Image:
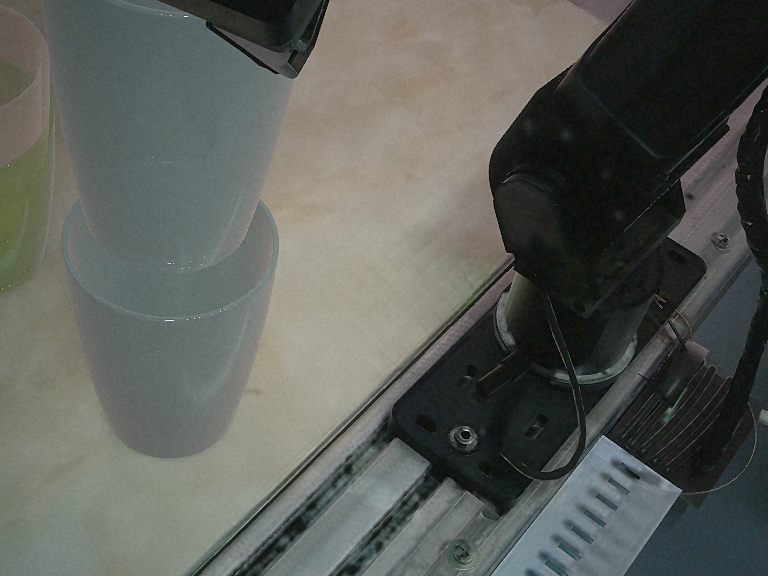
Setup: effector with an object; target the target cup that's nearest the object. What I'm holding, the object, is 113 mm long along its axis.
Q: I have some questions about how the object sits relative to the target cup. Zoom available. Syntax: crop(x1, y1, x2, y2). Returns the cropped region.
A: crop(0, 0, 440, 440)
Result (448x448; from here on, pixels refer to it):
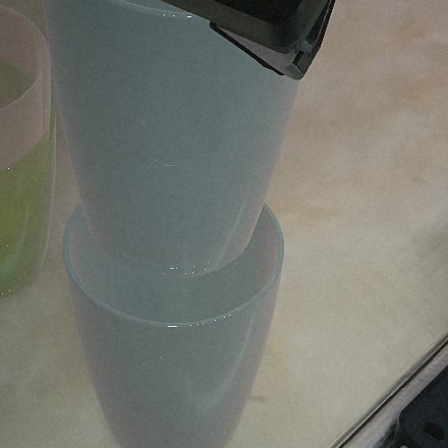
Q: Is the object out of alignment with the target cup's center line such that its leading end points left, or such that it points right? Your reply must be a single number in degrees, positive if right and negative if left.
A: -2
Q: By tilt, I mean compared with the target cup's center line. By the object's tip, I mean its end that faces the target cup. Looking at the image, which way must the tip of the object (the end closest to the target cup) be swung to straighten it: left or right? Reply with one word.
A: right
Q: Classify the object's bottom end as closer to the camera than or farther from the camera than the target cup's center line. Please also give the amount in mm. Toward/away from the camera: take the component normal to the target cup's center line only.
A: 3.8 mm closer
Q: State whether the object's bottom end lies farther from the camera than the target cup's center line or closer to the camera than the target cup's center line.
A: closer
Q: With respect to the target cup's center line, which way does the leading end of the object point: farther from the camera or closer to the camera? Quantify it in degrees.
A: 2 degrees closer
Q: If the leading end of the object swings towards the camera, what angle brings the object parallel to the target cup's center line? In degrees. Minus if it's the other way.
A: -2
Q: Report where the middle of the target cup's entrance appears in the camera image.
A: (175, 240)
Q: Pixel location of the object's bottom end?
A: (171, 220)
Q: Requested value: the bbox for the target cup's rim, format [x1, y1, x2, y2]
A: [69, 168, 277, 321]
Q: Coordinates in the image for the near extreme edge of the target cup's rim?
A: (175, 322)
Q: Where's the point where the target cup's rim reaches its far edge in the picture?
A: (175, 167)
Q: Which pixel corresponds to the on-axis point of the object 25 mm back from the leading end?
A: (173, 167)
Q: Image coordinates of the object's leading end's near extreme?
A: (171, 280)
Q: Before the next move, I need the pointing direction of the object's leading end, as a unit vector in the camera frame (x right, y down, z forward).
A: [-0.17, 0.67, 0.73]
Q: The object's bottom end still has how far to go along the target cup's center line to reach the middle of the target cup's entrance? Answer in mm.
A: 15.0 mm
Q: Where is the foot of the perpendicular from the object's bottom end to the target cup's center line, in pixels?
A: (175, 212)
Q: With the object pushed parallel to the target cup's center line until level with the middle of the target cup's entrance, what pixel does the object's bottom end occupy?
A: (171, 248)
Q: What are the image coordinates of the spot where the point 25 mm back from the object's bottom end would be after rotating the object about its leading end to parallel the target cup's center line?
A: (171, 169)
